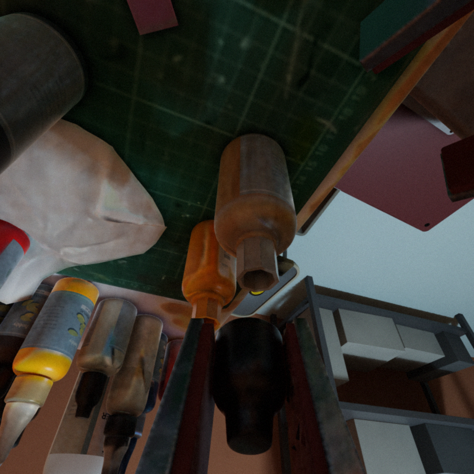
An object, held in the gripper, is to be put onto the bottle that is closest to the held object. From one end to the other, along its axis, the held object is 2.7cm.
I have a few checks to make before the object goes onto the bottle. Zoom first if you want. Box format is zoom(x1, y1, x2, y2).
zoom(140, 210, 400, 470)
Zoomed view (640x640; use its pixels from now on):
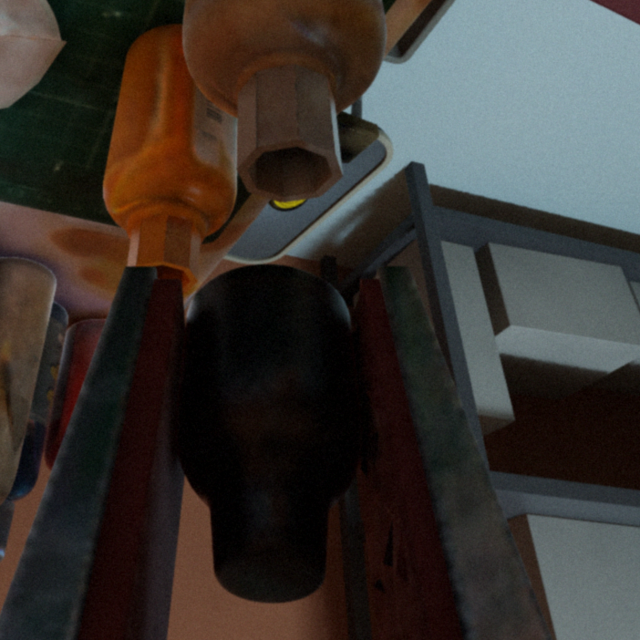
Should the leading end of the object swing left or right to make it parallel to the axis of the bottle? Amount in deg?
0°
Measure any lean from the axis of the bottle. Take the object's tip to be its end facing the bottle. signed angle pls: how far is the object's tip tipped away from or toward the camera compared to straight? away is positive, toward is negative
+15°
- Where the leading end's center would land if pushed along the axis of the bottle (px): [265, 174]
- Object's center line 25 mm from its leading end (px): [268, 551]
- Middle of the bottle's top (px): [289, 172]
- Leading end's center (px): [268, 320]
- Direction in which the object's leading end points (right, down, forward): [0.03, -0.50, 0.86]
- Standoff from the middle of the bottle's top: 21 mm
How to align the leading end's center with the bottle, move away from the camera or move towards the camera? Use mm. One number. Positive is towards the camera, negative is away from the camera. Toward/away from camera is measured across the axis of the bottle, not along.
0
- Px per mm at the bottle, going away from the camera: 4.2
